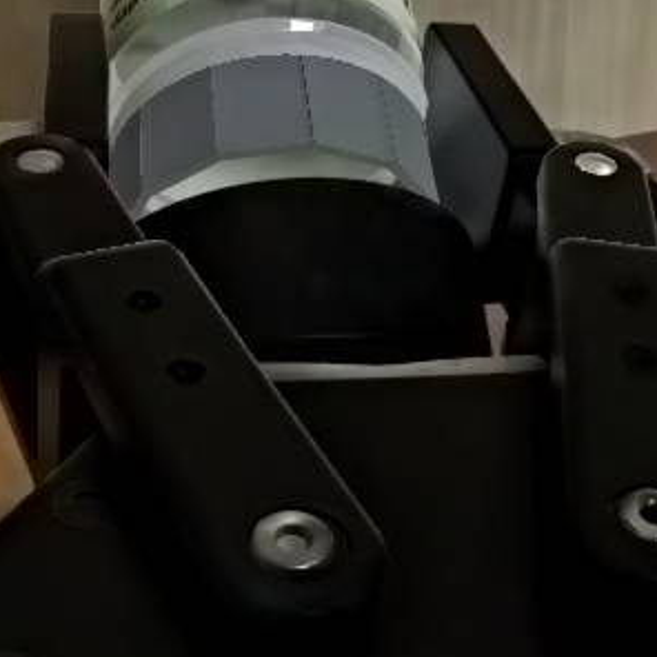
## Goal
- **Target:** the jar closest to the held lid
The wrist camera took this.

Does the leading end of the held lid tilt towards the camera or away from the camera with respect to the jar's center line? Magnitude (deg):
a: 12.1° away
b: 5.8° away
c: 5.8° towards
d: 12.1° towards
c

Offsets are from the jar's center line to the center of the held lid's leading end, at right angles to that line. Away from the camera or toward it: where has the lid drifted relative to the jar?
Toward it
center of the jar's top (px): [278, 252]
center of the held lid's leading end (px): [279, 285]
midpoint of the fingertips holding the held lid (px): [258, 77]
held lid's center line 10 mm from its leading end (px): [286, 358]
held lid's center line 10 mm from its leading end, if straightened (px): [286, 354]
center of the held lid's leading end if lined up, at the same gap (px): [283, 293]
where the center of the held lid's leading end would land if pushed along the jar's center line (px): [275, 243]
